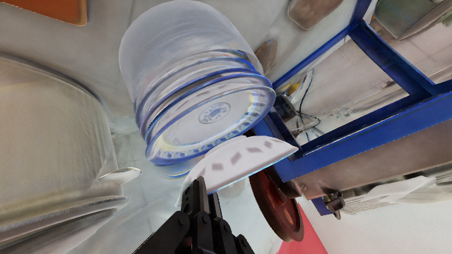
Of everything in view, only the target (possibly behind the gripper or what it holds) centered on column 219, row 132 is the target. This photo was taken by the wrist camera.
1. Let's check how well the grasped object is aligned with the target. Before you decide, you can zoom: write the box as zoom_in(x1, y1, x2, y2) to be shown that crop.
zoom_in(90, 24, 320, 254)
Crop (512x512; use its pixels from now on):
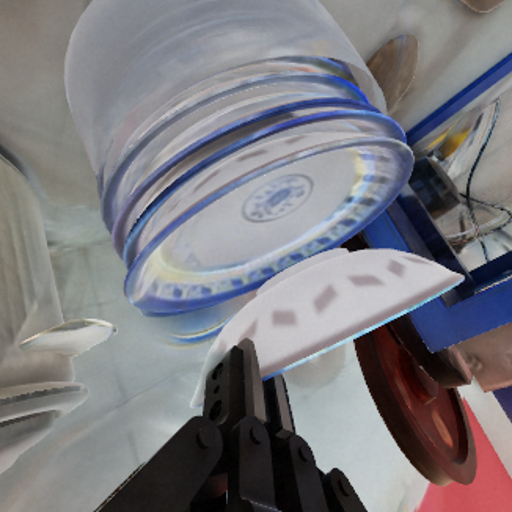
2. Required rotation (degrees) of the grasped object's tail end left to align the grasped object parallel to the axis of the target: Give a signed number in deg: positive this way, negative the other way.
-1
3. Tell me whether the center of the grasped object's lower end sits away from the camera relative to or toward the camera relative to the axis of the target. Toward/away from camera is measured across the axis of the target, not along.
Away
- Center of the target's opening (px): (287, 241)
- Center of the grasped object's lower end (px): (302, 272)
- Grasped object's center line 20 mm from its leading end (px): (315, 298)
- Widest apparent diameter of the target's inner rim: 295 px
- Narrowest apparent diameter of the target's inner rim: 96 px
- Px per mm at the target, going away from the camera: 0.5
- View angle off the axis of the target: 73 degrees
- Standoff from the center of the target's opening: 16.0 mm
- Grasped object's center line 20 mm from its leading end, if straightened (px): (315, 298)
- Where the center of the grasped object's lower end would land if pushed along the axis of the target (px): (293, 253)
